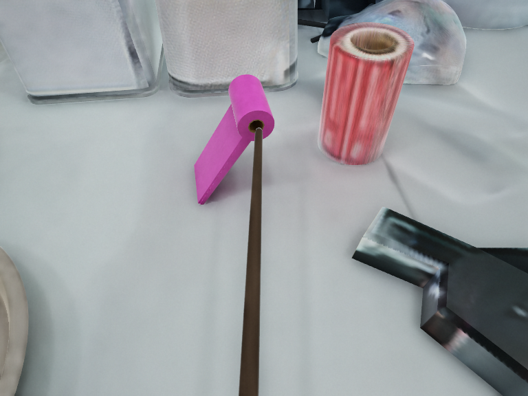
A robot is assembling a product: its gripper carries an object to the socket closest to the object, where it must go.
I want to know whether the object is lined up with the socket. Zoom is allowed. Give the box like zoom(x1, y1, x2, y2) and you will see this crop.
zoom(210, 60, 310, 160)
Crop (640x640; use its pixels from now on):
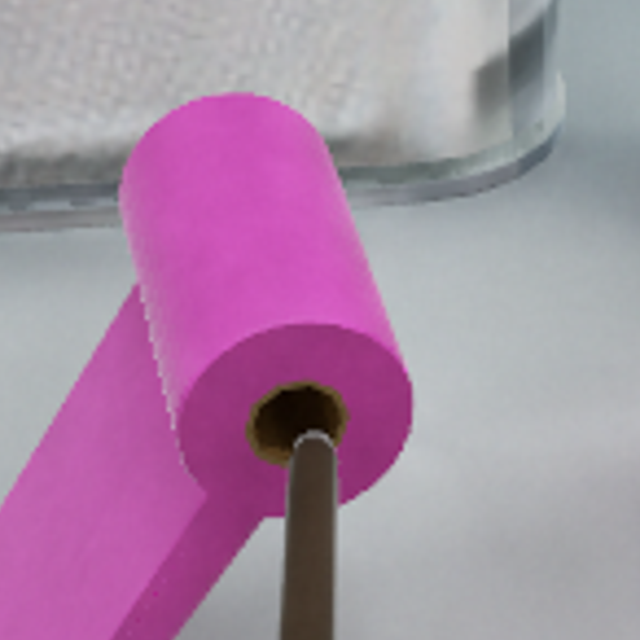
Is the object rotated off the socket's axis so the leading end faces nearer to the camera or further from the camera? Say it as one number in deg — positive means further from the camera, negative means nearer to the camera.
-2
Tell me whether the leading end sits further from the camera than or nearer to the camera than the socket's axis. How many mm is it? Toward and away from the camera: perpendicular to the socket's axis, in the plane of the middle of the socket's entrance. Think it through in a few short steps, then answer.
Leading end at [314, 445], socket at [296, 424]
Gap along the axis ≈ 8.2 mm
Pushed straight in, it lands at [296, 388]
Its miss has a component of 34.3 px nearer to the camera
Scale that way ≈ 9.22 px/mm
Offset = 34.3 / 9.22 = 3.7 mm
Final answer: nearer, 3.7 mm
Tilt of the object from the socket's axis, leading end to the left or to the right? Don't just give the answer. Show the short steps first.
Leading end at [314, 445]
20 mm back along its center line: [307, 618]
If it were straight, that would be at [361, 599]
The difference has a component of 57.1 px to the left
At about 12.61 px/mm, that's 57.1 / 12.61 = 4.5 mm
Its back end leans asin(4.5 / 20) = 13° that way, so its leading end points to the right
Final answer: right
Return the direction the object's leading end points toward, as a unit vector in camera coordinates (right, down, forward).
[0.02, -0.80, 0.60]
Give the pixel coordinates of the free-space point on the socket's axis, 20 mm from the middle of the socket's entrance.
[340, 570]
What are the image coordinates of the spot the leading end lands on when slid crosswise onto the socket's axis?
[314, 481]
